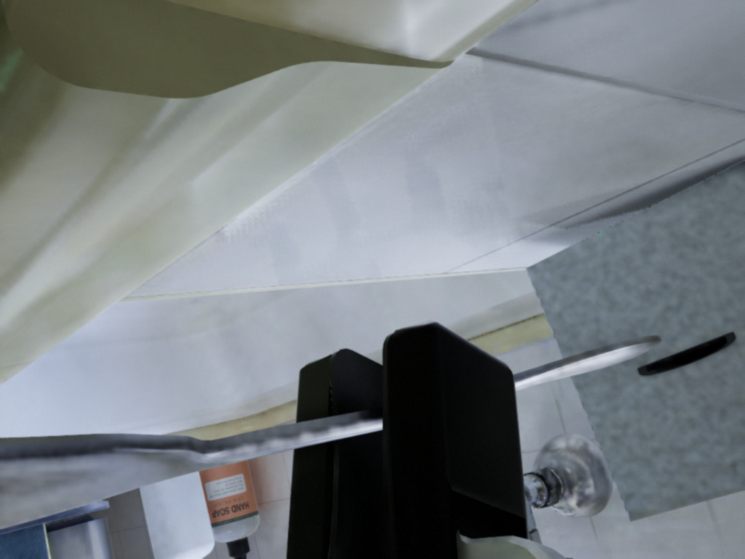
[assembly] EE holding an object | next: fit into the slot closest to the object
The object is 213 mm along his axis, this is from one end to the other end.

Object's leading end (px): (633, 354)
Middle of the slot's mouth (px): (686, 357)
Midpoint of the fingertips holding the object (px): (411, 363)
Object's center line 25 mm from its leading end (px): (594, 360)
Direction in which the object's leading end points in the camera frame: [0.59, 0.02, 0.81]

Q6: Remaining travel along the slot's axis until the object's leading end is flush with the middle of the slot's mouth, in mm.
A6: Unclear from nearly end-on: about 13 to 36 mm. A look from the side would help.
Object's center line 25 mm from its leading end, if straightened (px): (595, 362)
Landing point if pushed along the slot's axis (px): (672, 345)

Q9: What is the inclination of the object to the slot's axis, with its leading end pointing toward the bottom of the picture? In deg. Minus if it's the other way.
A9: 1

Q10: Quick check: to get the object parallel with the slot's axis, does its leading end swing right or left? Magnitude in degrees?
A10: 1° left

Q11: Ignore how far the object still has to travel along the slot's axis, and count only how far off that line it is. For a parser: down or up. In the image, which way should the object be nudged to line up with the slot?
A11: down
